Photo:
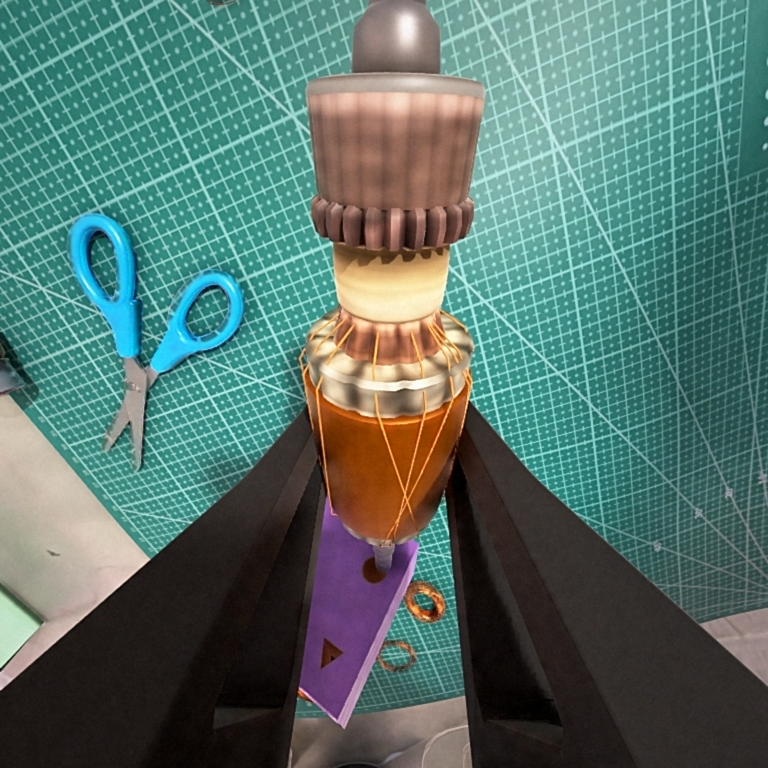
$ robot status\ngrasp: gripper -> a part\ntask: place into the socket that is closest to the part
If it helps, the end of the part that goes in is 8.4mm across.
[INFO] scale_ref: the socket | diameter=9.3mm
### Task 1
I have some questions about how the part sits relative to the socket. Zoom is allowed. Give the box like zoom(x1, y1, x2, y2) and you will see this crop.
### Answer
zoom(320, 500, 420, 600)
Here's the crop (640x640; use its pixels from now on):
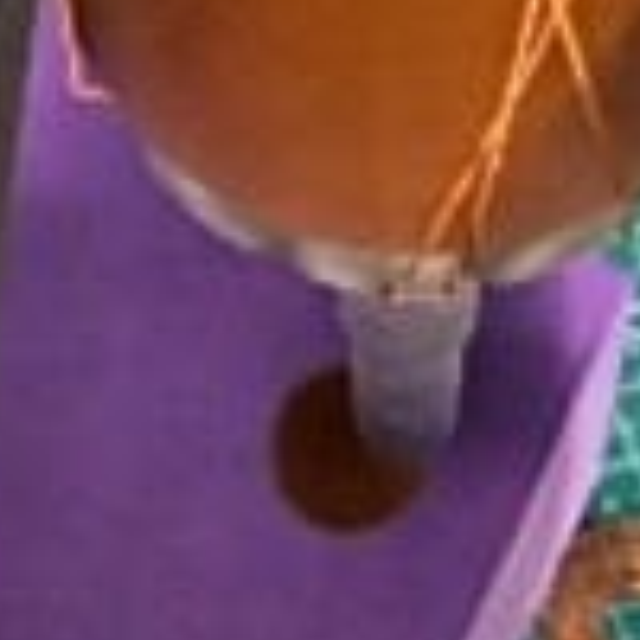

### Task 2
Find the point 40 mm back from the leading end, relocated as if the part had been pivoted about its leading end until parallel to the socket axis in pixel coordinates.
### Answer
(417, 91)

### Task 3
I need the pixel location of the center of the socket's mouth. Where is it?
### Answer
(347, 446)

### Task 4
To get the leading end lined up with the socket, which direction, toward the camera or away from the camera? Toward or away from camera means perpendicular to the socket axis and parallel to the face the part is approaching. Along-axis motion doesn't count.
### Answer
toward

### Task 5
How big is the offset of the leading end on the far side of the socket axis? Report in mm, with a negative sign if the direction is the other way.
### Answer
+1.7

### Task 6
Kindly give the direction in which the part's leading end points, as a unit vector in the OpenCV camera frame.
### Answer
[-0.01, 0.77, 0.64]

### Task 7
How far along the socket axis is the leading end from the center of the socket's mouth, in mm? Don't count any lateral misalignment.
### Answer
0.6 mm

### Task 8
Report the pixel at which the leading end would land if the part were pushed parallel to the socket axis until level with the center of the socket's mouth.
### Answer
(405, 417)

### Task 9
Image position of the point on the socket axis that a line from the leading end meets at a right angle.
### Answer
(347, 443)

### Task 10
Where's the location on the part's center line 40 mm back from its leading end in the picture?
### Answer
(413, 106)

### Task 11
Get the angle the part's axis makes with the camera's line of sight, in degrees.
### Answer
20 deg

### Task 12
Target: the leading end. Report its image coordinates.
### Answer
(405, 413)
